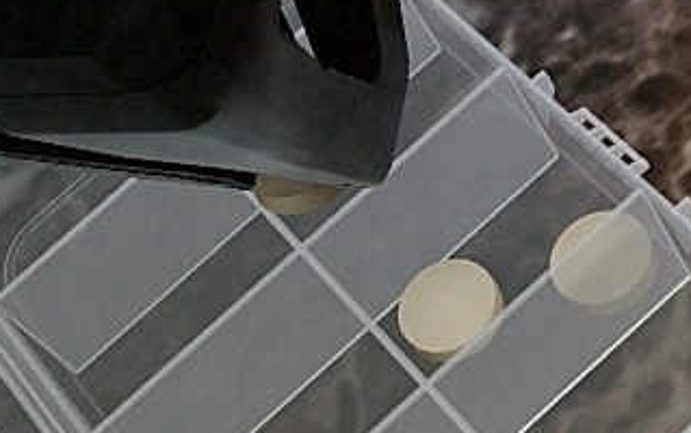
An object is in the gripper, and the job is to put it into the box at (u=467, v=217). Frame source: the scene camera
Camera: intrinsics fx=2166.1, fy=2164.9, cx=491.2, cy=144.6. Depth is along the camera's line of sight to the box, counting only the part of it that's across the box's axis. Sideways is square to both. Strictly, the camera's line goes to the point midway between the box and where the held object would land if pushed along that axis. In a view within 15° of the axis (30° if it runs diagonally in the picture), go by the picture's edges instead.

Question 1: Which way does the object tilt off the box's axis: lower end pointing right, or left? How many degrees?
left, 9 degrees

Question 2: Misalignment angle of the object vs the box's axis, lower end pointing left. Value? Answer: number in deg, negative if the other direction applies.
+9

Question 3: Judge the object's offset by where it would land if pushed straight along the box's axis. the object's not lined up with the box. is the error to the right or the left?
to the left

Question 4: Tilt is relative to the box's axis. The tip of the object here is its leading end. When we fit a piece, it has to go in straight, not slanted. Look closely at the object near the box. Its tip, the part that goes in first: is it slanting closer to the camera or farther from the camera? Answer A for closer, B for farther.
A

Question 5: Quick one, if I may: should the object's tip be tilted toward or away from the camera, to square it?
Away

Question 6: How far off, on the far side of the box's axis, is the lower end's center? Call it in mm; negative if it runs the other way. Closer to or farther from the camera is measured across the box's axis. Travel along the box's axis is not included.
+14
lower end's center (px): (310, 184)
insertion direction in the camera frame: [0.35, 0.52, 0.78]
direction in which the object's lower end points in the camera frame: [0.28, 0.69, 0.66]
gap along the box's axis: 4 mm
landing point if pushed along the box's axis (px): (324, 201)
